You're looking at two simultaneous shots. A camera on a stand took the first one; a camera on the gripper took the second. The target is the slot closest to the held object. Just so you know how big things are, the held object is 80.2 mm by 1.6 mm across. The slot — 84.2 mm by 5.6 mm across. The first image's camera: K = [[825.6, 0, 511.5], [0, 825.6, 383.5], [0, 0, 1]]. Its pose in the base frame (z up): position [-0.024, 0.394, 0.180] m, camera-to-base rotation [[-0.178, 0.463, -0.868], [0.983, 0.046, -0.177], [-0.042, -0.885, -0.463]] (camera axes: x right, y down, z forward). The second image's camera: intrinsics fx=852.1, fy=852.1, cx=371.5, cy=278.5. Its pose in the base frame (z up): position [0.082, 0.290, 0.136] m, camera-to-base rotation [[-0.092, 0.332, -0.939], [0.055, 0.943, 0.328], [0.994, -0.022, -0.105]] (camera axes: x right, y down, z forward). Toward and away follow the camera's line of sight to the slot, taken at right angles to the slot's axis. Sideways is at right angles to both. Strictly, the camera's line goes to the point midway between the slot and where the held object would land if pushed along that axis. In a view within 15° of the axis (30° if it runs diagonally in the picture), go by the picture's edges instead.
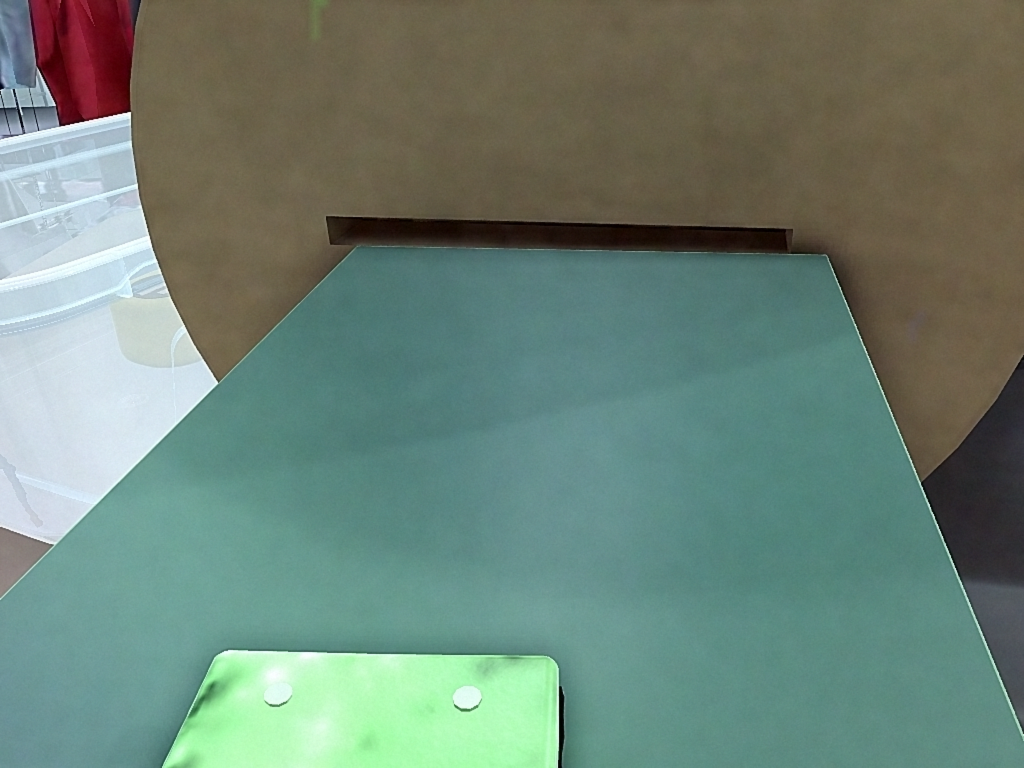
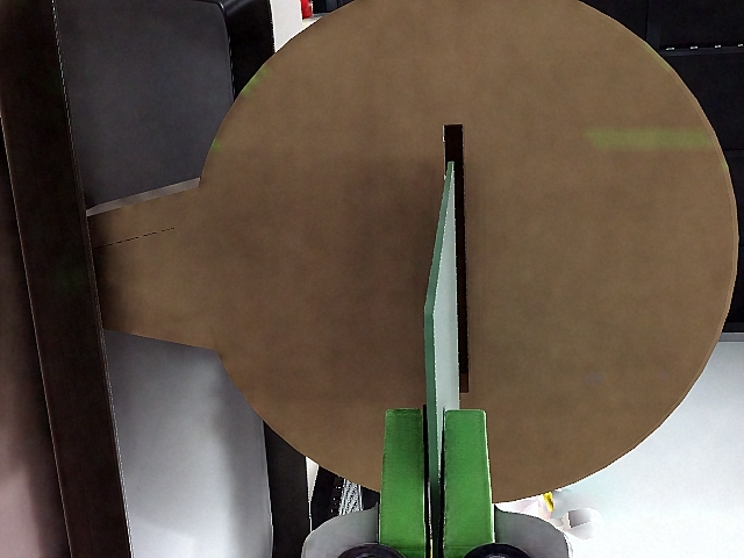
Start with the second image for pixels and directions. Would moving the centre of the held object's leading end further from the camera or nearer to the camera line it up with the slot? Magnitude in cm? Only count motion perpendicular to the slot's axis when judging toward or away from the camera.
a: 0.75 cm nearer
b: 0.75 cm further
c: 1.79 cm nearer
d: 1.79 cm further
a
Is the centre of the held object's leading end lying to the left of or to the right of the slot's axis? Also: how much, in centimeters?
0.07 cm left
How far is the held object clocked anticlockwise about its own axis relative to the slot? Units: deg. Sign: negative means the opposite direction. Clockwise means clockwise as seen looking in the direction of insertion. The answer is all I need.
0
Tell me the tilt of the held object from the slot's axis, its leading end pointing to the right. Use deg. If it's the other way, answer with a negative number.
1
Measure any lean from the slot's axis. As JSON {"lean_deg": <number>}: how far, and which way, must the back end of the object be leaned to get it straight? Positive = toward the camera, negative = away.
{"lean_deg": 3}
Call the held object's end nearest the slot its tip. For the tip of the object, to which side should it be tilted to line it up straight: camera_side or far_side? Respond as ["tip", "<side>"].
["tip", "far_side"]
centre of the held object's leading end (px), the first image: (579, 254)
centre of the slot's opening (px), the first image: (544, 237)
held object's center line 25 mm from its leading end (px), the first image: (560, 314)
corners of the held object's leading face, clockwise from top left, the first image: (357, 245), (826, 254), (825, 263), (358, 253)
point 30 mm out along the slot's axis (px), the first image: (501, 299)
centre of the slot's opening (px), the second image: (456, 264)
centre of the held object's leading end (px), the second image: (454, 293)
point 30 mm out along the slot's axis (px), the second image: (456, 292)
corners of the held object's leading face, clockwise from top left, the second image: (448, 161), (453, 161), (459, 412), (454, 412)
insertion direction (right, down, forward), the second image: [0.10, -0.27, 0.96]
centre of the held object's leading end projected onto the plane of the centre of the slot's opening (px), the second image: (454, 287)
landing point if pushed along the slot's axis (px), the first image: (585, 243)
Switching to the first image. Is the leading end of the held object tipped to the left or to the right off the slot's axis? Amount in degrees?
4° left
